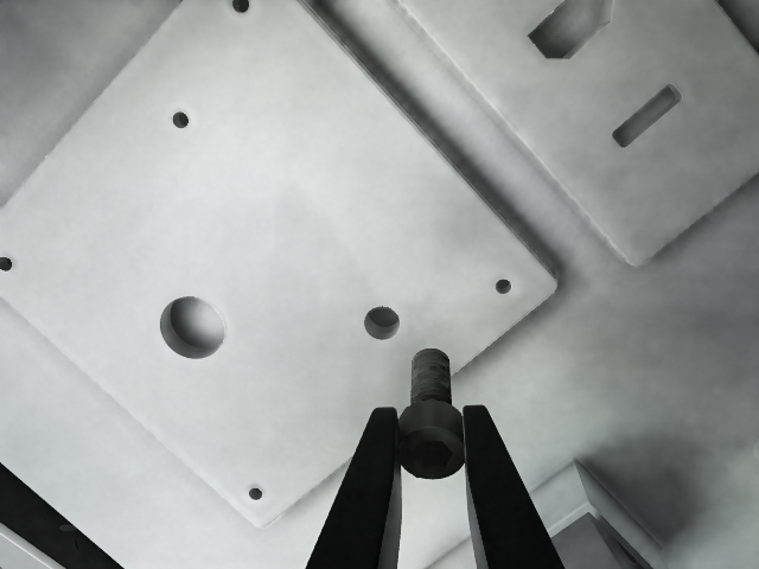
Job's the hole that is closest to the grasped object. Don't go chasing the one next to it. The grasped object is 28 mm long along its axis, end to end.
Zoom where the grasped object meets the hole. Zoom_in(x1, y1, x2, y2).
zoom_in(280, 260, 540, 520)
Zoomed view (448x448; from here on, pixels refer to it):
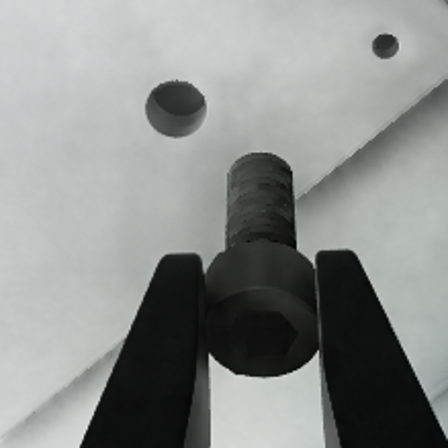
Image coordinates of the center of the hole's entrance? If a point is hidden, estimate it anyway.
[176, 109]
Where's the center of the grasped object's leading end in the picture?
[259, 176]
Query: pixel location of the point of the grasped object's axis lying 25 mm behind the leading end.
[261, 313]
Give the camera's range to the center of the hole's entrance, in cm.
17.7 cm
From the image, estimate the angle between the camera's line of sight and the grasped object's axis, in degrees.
35.8 degrees
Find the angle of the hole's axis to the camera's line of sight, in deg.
20.7 degrees
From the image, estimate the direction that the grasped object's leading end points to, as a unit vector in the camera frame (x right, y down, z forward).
[0.06, -0.49, 0.87]
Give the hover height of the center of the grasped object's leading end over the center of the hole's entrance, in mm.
27.4 mm
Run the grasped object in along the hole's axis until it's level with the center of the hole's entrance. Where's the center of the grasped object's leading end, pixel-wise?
[260, 101]
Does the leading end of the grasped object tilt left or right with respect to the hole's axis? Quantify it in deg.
Left, 2.1 degrees
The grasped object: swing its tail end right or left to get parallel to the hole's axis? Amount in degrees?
Left, 2.1 degrees
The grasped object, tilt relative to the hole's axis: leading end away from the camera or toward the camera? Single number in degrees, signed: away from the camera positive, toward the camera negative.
-12.2
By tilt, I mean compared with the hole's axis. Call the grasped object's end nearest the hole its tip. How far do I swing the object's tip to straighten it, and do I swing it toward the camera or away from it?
12.2°, away from the camera
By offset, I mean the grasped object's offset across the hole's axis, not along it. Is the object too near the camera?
Yes
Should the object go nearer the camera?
No
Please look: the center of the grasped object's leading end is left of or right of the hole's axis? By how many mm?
Right, 12.2 mm
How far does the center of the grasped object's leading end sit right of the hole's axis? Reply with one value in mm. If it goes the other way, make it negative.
+12.2
